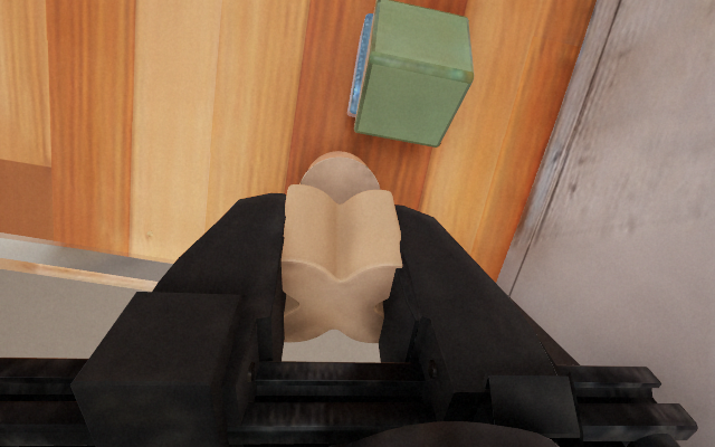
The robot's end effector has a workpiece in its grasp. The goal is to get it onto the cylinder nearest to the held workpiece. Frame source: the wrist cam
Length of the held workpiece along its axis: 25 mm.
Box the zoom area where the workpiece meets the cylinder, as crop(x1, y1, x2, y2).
crop(190, 120, 440, 370)
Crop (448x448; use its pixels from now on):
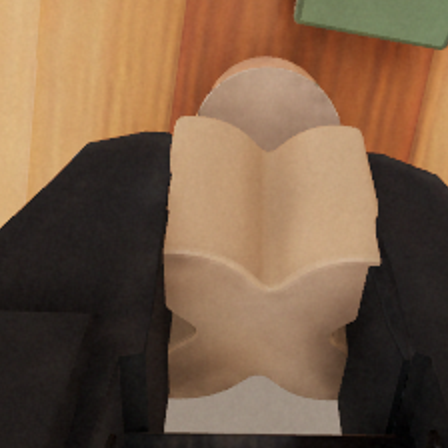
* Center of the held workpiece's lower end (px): (264, 193)
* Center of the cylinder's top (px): (268, 143)
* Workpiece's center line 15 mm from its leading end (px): (264, 270)
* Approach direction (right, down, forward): [-0.06, -0.26, 0.96]
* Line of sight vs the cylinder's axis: 11°
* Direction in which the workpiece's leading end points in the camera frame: [-0.05, -0.61, 0.79]
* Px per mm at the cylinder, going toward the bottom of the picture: 5.1
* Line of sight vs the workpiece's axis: 38°
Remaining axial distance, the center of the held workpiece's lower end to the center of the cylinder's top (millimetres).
Can't tell exactly when looking along the axis: probably 28 to 42 mm. A look from the side would settle it.
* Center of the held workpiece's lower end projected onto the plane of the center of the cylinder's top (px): (262, 145)
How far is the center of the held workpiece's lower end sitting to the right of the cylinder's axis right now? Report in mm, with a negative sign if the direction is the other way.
-1.1
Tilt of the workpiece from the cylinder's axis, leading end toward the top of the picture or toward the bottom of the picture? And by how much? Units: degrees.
Up, 22°
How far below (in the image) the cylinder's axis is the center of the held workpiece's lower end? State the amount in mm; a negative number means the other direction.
0.5
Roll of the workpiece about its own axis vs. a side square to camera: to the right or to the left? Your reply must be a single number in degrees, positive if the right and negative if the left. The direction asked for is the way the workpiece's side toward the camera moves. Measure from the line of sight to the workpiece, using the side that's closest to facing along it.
4
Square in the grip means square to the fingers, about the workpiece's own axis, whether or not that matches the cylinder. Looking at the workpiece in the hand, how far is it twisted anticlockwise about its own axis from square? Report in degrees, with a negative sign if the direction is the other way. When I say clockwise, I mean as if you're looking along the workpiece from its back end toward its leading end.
0
